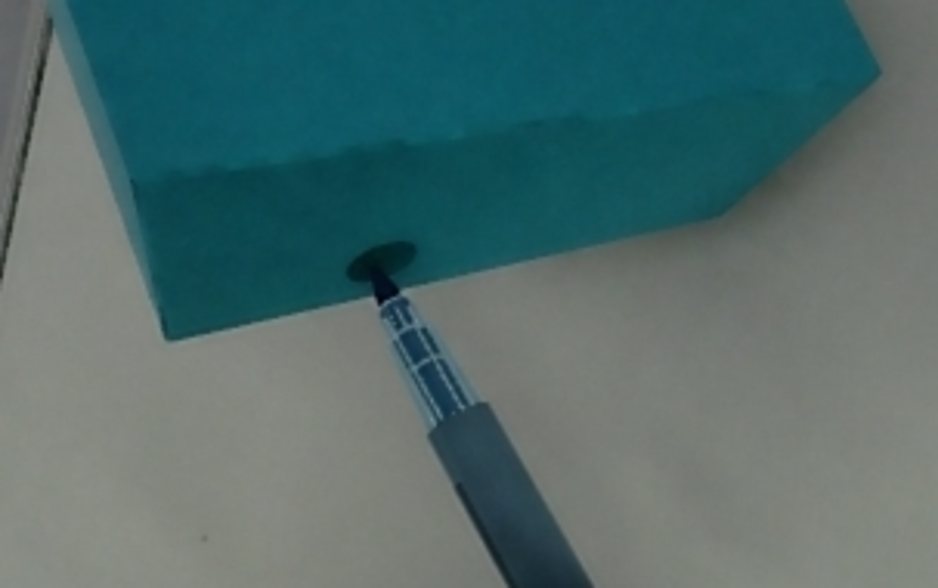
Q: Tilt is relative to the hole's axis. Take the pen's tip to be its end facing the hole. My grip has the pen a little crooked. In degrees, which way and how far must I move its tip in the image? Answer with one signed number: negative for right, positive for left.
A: -7°

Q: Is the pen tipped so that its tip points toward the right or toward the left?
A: Its tip points toward the left.

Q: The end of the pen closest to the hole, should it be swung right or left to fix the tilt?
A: It should be swung right.

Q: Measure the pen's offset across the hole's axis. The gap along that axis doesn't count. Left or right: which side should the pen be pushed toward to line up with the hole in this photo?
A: right
